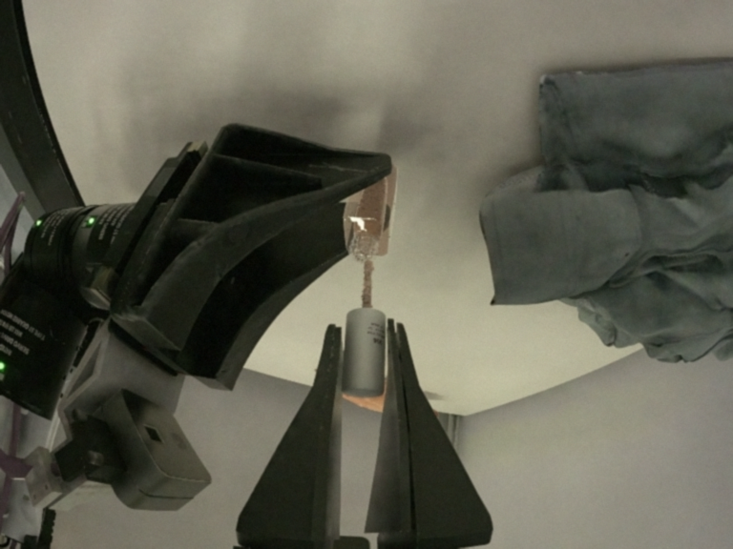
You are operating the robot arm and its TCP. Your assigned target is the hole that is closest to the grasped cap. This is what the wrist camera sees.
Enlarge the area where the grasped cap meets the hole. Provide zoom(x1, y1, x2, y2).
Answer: zoom(310, 240, 410, 340)
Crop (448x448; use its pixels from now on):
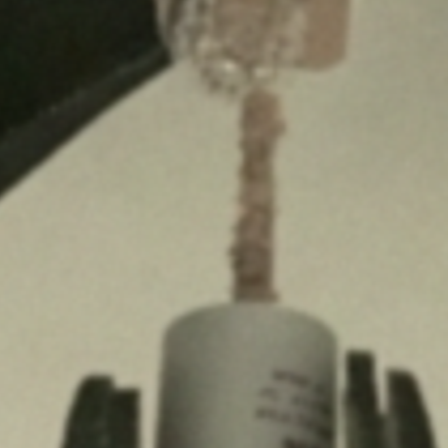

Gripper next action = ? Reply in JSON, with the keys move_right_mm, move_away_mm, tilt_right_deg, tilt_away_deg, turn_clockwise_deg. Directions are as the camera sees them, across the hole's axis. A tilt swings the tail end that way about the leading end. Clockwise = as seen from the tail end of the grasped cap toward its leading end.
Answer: {"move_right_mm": -3.1, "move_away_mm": 0.0, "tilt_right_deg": -6, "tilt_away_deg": 0, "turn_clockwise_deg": 0}

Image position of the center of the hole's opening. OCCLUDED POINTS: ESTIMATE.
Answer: [231, 75]

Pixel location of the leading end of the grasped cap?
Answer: [262, 93]

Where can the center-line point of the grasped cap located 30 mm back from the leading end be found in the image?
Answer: [249, 395]

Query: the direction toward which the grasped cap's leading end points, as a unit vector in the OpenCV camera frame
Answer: [0.04, -0.84, 0.55]

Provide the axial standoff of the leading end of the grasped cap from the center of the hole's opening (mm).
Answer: 1.3 mm

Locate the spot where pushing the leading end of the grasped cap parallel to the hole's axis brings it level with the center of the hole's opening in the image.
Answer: [264, 82]
